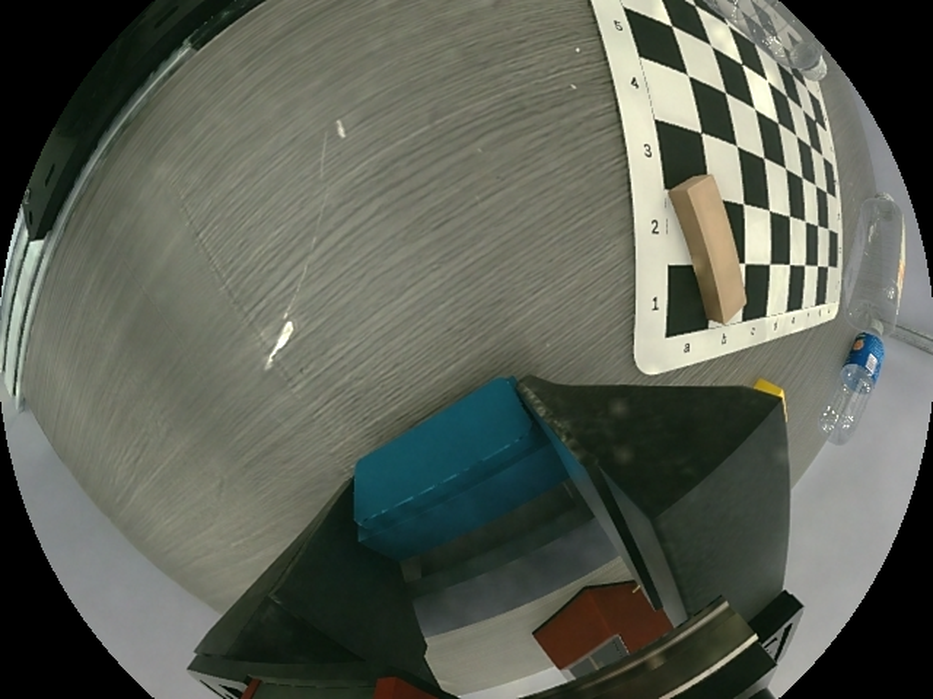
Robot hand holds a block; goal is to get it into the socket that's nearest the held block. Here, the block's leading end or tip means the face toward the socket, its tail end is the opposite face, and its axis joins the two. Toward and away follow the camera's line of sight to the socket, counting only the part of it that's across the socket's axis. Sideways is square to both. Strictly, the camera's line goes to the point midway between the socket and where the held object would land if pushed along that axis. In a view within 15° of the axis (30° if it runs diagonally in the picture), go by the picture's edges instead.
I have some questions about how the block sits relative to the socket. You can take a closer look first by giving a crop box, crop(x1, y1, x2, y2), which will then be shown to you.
crop(320, 280, 680, 640)
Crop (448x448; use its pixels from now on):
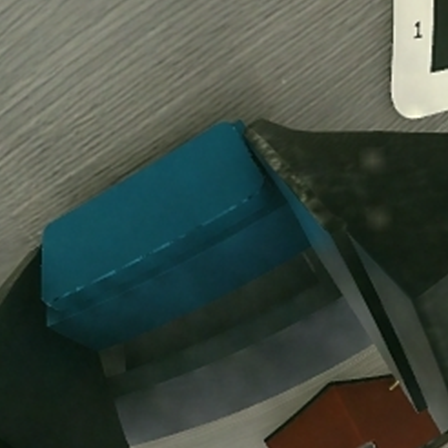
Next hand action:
Swing the block's tail end 6° right and 9° farther from the camera, pivoting on its leading end. Move the block 5 mm left. Then slide it straight in.
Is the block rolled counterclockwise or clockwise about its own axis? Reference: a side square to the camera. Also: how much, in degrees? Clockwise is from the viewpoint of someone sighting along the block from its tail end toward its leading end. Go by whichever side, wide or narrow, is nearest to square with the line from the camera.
23° clockwise
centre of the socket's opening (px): (193, 294)
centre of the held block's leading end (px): (185, 259)
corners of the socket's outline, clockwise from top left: (98, 296), (276, 208), (322, 280), (99, 380)
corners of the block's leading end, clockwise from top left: (87, 264), (267, 163), (318, 242), (96, 352)
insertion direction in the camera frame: [0.47, 0.82, 0.34]
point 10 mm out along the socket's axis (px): (177, 275)
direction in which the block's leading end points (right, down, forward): [0.48, 0.72, 0.50]
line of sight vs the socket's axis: 45°
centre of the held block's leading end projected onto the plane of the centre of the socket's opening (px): (206, 285)
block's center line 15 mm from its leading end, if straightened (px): (157, 223)
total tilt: 11°
